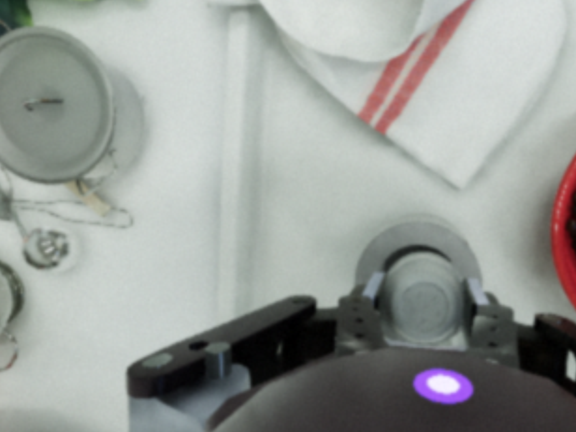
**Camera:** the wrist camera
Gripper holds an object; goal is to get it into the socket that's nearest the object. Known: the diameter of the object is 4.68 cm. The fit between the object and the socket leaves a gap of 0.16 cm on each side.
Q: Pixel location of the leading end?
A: (423, 292)
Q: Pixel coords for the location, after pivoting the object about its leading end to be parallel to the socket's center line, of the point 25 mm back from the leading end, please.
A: (422, 307)
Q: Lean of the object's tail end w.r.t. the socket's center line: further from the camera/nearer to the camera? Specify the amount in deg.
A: 13 deg nearer
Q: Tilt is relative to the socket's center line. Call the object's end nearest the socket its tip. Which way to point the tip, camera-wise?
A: Toward the camera.
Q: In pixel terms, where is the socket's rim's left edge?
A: (377, 281)
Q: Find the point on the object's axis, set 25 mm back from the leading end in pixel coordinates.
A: (423, 296)
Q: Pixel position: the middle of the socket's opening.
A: (417, 285)
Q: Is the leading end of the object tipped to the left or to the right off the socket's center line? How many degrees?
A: 0 deg
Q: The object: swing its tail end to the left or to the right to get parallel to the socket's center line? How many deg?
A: 0 deg
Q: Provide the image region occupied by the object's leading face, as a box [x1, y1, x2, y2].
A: [382, 251, 463, 334]
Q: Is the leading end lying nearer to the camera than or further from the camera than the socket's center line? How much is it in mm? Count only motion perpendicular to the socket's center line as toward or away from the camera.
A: 1 mm further
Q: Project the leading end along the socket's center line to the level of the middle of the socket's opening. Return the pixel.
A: (423, 286)
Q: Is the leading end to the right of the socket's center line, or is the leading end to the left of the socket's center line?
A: Right
